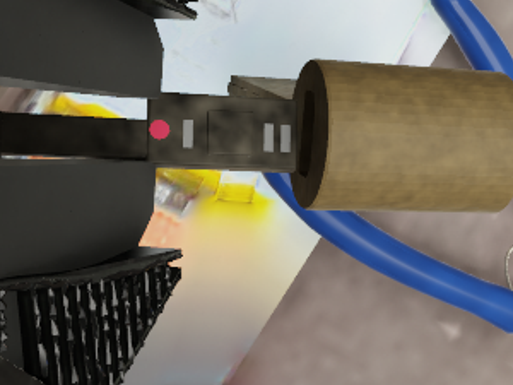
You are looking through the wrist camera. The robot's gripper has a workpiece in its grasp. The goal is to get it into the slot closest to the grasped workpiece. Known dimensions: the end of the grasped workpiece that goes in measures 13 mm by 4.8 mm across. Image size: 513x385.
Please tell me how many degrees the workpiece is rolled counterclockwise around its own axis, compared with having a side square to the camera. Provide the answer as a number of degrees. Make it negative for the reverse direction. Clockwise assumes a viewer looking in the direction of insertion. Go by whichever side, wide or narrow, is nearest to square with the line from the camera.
14
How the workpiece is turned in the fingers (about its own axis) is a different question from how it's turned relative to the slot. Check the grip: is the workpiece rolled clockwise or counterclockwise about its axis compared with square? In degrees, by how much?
Counterclockwise, 14°
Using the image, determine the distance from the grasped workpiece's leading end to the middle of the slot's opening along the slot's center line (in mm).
2.1 mm
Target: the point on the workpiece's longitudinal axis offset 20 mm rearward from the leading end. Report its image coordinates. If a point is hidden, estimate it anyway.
x=182, y=130
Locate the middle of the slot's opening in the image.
x=307, y=133
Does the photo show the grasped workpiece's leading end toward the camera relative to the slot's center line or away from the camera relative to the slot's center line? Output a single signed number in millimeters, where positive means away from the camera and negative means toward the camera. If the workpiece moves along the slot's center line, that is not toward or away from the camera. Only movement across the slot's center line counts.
0.0
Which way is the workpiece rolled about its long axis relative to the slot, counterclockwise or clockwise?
Counterclockwise
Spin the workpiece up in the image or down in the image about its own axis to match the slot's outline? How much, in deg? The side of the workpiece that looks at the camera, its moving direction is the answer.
Down, 23°
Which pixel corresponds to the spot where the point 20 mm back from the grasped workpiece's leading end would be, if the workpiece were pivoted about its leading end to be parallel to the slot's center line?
x=183, y=131
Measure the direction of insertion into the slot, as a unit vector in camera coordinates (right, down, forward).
[0.91, 0.06, 0.40]
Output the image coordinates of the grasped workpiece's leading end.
x=295, y=136
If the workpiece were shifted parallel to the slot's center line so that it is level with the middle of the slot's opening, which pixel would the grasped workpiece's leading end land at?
x=307, y=136
